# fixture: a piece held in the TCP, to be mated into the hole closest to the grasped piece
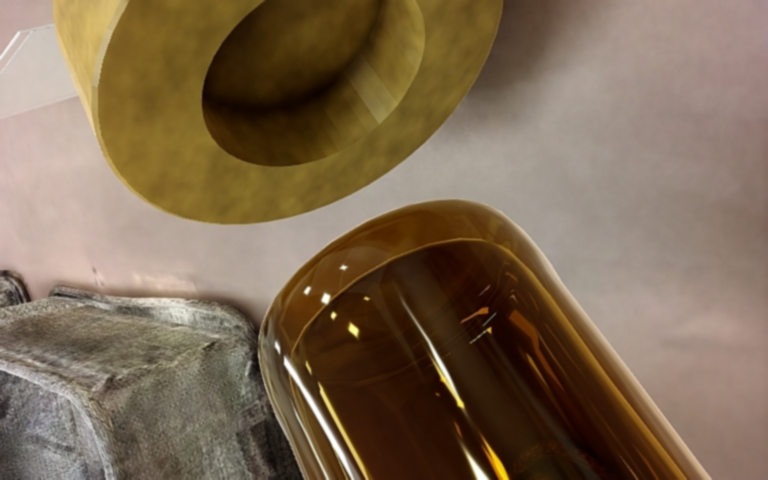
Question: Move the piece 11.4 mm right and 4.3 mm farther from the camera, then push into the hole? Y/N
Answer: No. Tilt the piece's back end 5 degrees farther from the camera, pivoting on its leading end. Then make that move, and push it straight in.
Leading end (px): (384, 289)
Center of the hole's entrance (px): (319, 80)
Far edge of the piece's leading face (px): (418, 334)
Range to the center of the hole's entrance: 16.5 cm
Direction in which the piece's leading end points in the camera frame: [-0.43, -0.72, 0.54]
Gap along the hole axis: 54.2 mm
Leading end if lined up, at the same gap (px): (441, 264)
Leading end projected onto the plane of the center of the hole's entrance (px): (269, 96)
